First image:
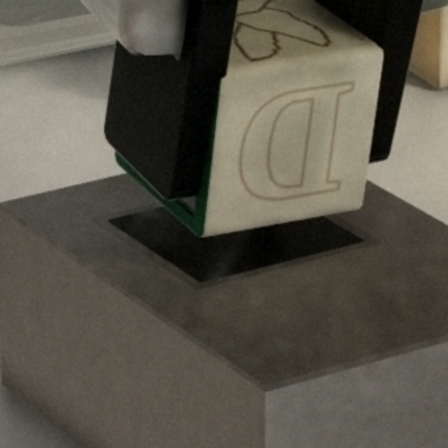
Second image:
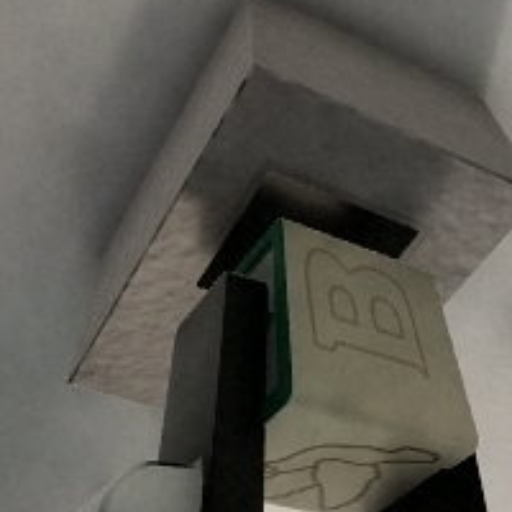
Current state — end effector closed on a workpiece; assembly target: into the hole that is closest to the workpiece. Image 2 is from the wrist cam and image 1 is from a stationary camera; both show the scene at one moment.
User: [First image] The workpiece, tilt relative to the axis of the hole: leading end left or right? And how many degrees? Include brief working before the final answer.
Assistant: Leading end at (236, 187)
20 mm back along its center line: (249, 76)
If it were straight, that would be at (236, 72)
The difference has a component of 13.5 px right
At about 6.19 px/mm, that's 13.5 / 6.19 = 2.2 mm
Its rear end leans asin(2.2 / 20) = 6° that way, so its leading end points left
Answer: left, 6°
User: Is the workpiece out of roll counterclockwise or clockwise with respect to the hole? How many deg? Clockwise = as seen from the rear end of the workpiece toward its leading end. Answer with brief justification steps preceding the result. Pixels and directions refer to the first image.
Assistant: Across its leading end, its midline runs from (155, 201) to (315, 173)
Matched to the hole, that would run from (156, 202) to (314, 173)
So it's rolled about 1° clockwise
Answer: clockwise, 1°
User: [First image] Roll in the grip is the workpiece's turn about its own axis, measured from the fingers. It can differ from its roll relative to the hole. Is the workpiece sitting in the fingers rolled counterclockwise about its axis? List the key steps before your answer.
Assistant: Across its leading end, its midline runs from (155, 201) to (315, 173)
Square in the fingers, that would run from (157, 202) to (314, 172)
So it's rolled about 2° clockwise
Answer: no
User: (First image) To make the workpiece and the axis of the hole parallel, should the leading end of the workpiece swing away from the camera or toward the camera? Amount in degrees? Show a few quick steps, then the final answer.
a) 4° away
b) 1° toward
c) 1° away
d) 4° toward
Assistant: Leading end at (236, 187)
20 mm back along its center line: (249, 76)
If it were straight, that would be at (236, 72)
The difference has a component of 3.2 px toward the camera
At about 2.14 px/mm, that's 3.2 / 2.14 = 1.5 mm
Its rear end leans asin(1.5 / 20) = 4° that way, so its leading end points away from the camera
Answer: d
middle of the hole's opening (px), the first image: (234, 230)
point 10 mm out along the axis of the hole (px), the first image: (234, 174)
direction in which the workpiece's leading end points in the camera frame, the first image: [-0.10, 0.86, 0.50]
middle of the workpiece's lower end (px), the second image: (313, 289)
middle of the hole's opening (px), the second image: (305, 259)
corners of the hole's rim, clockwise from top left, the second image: (270, 170), (420, 231), (335, 334), (194, 286)
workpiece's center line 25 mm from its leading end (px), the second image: (327, 436)
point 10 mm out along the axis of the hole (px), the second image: (310, 301)
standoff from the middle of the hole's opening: 7.4 mm
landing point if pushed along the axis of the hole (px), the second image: (309, 259)
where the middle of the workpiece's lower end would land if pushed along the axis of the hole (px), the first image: (237, 229)
